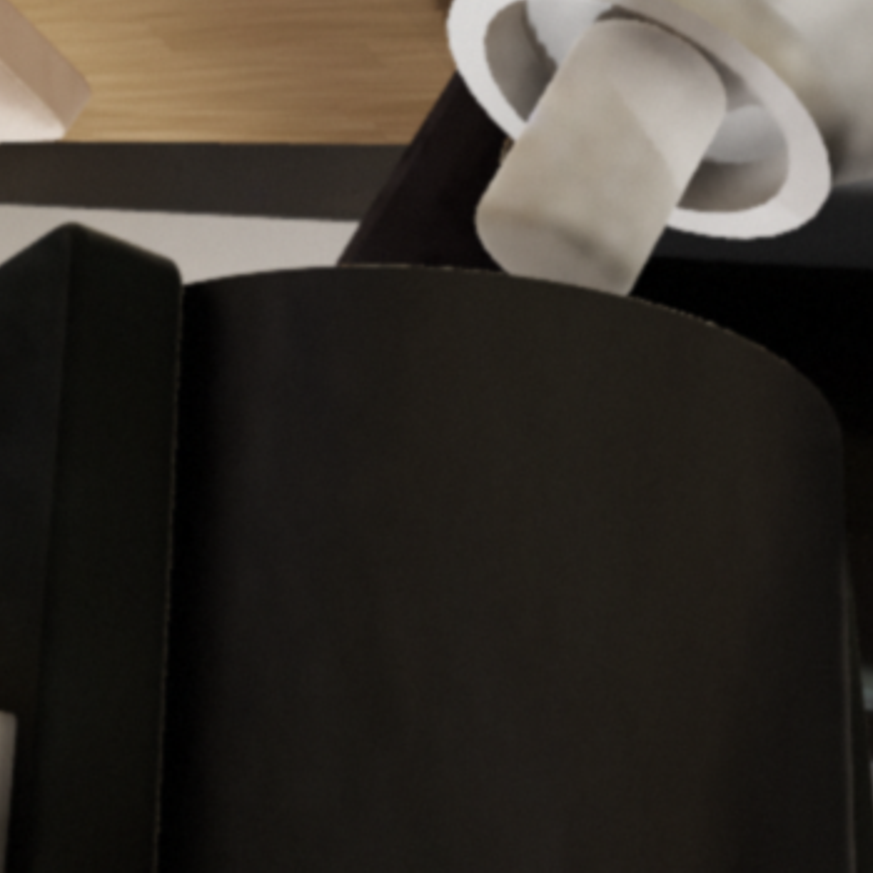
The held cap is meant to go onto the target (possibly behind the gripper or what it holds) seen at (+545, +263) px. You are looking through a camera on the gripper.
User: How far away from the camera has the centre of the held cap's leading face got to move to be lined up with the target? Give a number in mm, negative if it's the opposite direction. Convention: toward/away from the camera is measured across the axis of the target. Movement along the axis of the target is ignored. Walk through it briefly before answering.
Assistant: Leading end at (432, 436), target at (545, 263)
Gap along the axis ≈ 16.2 mm
Pushed straight on, it lands at (545, 238)
Its miss has a component of 21.7 px towards the camera
Scale that way ≈ 6.23 px/mm
Offset = 21.7 / 6.23 = 3.5 mm
Answer: 3.5
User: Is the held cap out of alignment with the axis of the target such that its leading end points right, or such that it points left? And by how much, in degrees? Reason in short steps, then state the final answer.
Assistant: Leading end at (432, 436)
20 mm back along its center line: (410, 751)
If it were straight, that would be at (276, 711)
The difference has a component of 136.5 px right
At about 16.81 px/mm, that's 136.5 / 16.81 = 8.1 mm
Its back end leans asin(8.1 / 20) = 24° that way, so its leading end points left
Answer: Left, 24°
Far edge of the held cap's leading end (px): (375, 556)
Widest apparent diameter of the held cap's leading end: 811 px
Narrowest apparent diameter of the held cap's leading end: 298 px
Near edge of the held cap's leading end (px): (512, 269)
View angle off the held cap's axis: 69°
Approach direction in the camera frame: [0.48, -0.77, 0.42]
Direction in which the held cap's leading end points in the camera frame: [0.08, -0.88, 0.48]
